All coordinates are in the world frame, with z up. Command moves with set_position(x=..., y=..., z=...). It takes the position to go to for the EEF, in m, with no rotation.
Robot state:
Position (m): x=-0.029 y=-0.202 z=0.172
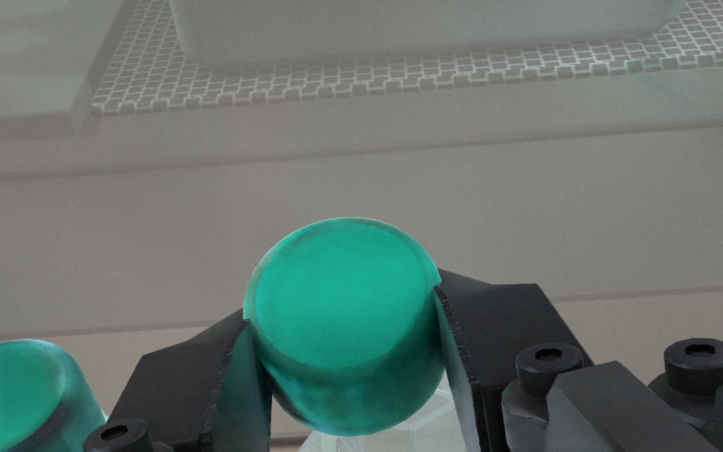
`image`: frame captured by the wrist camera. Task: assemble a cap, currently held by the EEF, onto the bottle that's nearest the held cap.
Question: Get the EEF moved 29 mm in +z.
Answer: set_position(x=-0.029, y=-0.202, z=0.201)
